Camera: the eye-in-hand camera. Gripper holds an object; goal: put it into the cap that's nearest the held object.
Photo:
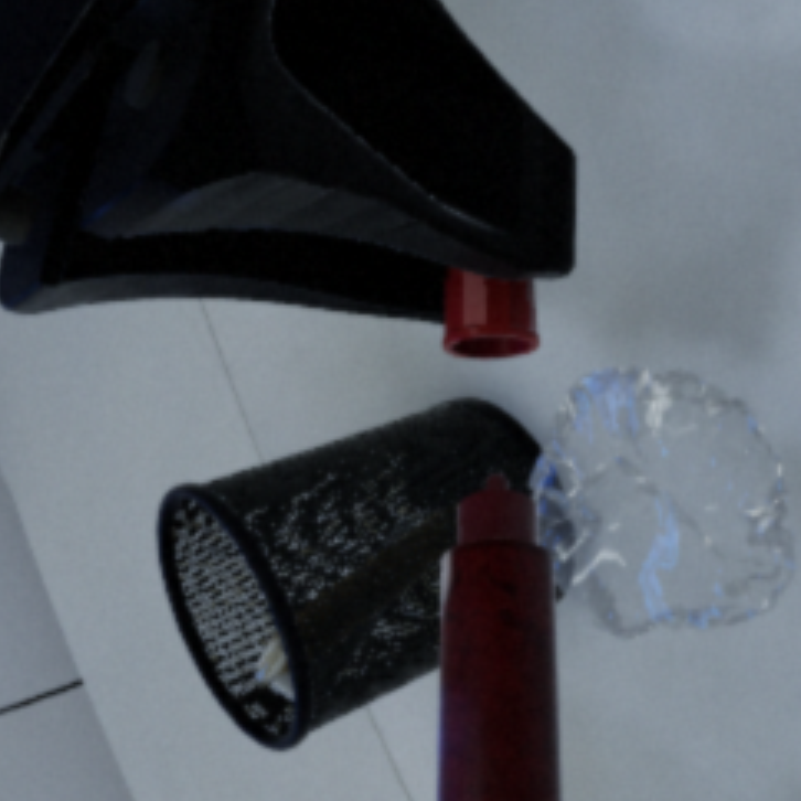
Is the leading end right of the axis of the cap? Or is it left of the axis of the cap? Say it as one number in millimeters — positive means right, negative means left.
0
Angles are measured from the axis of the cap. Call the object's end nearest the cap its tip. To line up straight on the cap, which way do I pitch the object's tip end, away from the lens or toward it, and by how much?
Toward the lens, 22°
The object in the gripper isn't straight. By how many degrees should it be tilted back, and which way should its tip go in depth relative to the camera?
22°, tip toward the camera
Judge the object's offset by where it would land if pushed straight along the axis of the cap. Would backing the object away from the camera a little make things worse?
No
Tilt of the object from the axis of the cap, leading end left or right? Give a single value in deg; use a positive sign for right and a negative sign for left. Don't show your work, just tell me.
1
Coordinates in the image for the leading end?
(497, 474)
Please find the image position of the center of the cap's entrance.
(491, 347)
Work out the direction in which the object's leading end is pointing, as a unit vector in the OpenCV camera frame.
[-0.01, -0.74, 0.68]
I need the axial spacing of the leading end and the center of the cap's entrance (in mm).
20
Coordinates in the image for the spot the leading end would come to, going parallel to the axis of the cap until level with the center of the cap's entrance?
(492, 329)
